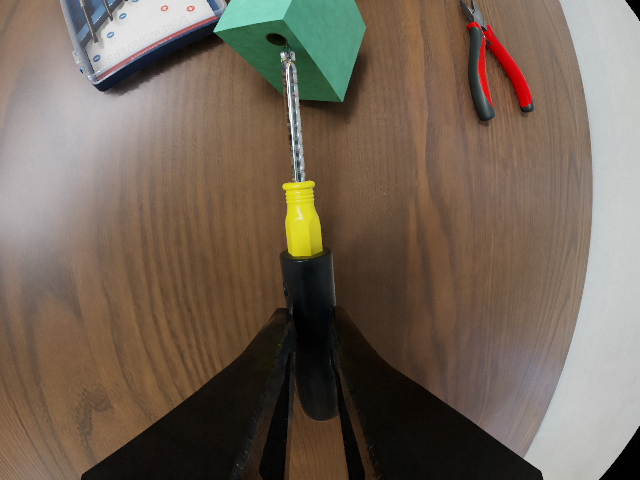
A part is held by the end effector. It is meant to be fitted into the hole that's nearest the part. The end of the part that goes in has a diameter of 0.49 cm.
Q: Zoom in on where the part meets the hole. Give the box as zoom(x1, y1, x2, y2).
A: zoom(210, 0, 350, 140)
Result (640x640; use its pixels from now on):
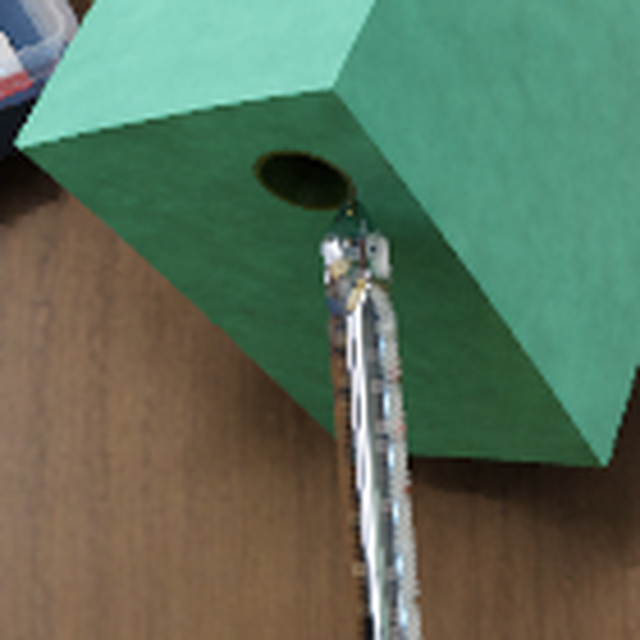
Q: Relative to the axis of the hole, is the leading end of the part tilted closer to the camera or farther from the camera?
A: closer
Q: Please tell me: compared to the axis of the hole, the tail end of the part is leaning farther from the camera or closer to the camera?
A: farther
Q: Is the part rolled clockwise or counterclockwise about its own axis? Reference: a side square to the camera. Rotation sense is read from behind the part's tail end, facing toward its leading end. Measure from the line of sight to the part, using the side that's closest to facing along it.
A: counterclockwise
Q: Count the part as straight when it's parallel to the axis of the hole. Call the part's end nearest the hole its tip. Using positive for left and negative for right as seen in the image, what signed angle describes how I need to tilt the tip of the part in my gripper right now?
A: -23.6°
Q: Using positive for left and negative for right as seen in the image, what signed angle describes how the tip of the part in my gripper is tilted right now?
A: 23.6°
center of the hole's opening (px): (304, 181)
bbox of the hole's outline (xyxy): [260, 153, 349, 207]
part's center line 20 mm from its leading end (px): (372, 451)
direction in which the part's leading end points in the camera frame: [-0.09, -0.97, -0.24]
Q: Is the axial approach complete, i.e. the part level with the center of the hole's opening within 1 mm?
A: yes
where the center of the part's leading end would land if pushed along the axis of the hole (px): (354, 194)
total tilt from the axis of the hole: 24.1°
